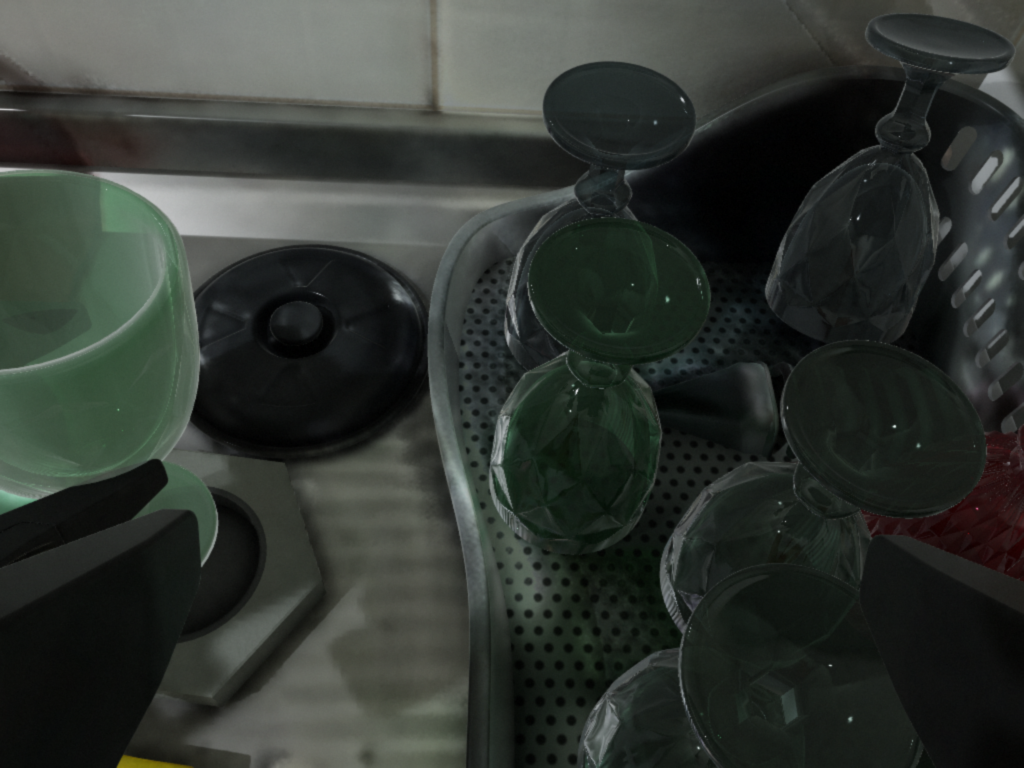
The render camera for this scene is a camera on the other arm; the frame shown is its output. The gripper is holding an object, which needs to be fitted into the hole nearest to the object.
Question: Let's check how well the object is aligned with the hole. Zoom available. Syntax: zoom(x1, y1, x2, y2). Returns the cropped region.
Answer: zoom(0, 228, 540, 768)
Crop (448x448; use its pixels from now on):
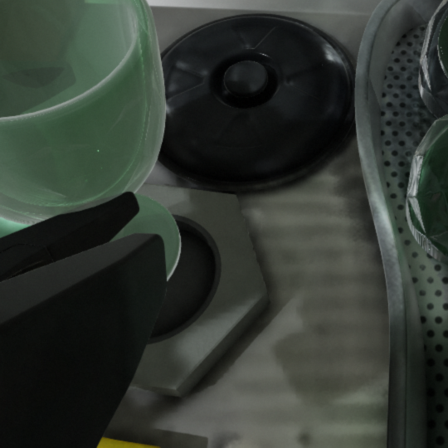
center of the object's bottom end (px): (112,252)
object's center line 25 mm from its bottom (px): (100,227)
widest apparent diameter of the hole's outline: 140 px
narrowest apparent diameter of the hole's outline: 112 px
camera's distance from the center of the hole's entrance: 40.3 cm
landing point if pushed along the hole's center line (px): (132,277)
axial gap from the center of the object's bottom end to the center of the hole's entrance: 34.4 mm
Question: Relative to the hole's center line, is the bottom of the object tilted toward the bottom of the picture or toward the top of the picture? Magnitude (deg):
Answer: 4 deg down
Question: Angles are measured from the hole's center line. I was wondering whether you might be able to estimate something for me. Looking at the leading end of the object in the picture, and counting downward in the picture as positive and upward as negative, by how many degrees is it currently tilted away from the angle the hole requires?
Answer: +4°
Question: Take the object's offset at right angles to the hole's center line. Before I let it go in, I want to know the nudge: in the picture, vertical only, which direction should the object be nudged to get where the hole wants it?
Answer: Up
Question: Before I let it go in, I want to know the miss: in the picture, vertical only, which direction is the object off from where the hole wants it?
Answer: Down
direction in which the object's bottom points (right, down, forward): [-0.15, 0.61, 0.78]
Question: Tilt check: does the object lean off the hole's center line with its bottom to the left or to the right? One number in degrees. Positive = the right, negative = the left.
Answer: -5
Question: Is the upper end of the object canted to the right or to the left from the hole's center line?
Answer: right
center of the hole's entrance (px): (150,275)
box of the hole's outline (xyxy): [83, 218, 215, 339]
